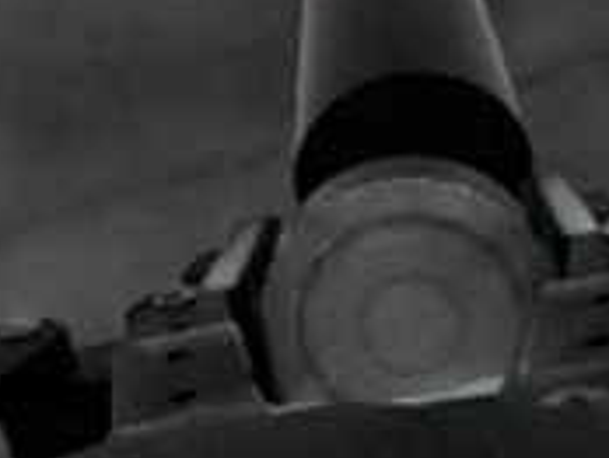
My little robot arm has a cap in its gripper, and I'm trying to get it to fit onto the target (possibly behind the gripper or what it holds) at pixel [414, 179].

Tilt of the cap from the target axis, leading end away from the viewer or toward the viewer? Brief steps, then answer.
If it were straight, the cap would be seen about 39° from end-on
It's seen about 21° from end-on
Its back end leans 39 - 21 = 18° toward the viewer, so its leading end points away from the viewer
So: Away

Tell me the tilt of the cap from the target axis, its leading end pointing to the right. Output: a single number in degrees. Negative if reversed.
1

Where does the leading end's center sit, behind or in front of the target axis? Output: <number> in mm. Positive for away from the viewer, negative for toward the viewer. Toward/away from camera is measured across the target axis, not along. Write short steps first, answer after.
Leading end at (410, 292), target at (414, 179)
Gap along the axis ≈ 29.4 mm
Pushed straight on, it lands at (398, 181)
Its miss has a component of 0.7 px away from the viewer
Scale that way ≈ 5.02 px/mm
Offset = 0.7 / 5.02 = 0.1 mm
So: 0.1

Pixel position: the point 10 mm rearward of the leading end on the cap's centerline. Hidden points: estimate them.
(411, 318)

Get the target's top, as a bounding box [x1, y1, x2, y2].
[293, 71, 533, 273]

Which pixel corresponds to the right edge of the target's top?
(534, 163)

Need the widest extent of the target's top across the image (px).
242

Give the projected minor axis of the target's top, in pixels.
201

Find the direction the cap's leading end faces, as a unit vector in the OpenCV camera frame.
[-0.02, -0.07, 1.00]

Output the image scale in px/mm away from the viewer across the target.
5.0
